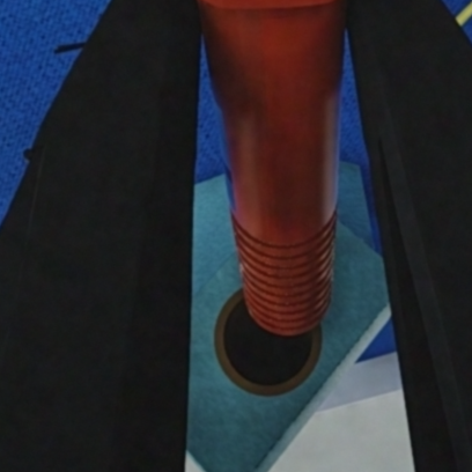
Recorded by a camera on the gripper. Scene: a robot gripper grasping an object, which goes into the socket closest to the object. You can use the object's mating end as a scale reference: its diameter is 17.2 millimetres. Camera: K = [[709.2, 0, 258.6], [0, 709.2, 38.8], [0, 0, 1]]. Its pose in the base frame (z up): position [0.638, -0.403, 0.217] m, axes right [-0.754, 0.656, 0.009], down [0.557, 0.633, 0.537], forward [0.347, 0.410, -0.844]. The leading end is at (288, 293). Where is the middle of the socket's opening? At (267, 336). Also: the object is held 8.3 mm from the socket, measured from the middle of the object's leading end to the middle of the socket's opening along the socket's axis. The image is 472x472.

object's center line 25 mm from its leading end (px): (284, 229)
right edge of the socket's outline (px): (312, 335)
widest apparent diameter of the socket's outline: 95 px
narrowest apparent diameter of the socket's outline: 89 px
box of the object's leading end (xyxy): [244, 253, 331, 337]
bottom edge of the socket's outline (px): (268, 385)
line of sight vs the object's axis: 24 degrees
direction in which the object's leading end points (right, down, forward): [0.05, 0.69, 0.72]
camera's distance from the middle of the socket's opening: 15.4 cm
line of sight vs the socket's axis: 10 degrees
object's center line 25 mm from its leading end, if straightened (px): (285, 257)
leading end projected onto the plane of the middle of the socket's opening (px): (288, 303)

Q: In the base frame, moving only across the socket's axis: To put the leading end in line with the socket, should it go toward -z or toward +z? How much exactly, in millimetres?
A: +z, 6 mm

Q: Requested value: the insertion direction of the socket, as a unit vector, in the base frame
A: [0.55, 0.72, -0.42]

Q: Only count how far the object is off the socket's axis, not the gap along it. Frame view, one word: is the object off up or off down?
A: up

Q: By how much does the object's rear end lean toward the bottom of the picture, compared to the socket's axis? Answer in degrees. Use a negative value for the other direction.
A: -11

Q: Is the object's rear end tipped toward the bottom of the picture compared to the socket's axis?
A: no

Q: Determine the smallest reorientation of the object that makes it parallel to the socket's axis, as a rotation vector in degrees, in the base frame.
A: [-9, 7, 0]
